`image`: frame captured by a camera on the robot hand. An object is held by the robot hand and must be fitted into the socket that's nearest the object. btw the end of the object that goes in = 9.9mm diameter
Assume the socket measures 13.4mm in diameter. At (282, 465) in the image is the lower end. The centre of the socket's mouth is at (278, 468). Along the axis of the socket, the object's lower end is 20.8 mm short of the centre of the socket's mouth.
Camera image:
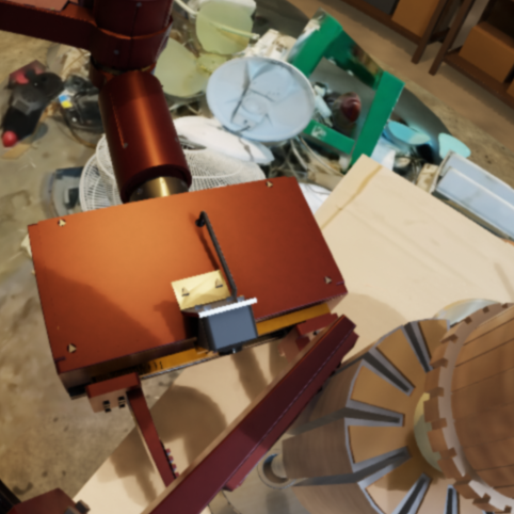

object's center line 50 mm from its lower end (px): (325, 457)
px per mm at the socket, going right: 2.2
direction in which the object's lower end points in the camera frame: [-0.35, 0.44, 0.83]

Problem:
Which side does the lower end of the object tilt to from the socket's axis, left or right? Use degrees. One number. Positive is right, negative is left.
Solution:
-4

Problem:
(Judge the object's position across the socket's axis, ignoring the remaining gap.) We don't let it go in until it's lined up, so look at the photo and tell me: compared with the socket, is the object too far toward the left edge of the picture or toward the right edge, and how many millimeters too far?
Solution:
Toward the left edge, 3 mm

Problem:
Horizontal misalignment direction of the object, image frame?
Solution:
left

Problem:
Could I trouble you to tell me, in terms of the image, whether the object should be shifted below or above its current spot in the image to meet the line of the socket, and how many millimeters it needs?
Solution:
Above, 4 mm

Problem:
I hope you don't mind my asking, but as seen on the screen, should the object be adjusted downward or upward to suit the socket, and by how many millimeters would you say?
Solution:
Upward, 4 mm

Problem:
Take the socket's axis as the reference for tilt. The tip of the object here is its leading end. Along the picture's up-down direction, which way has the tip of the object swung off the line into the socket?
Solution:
Upward

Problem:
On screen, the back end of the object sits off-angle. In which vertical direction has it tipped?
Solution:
Down
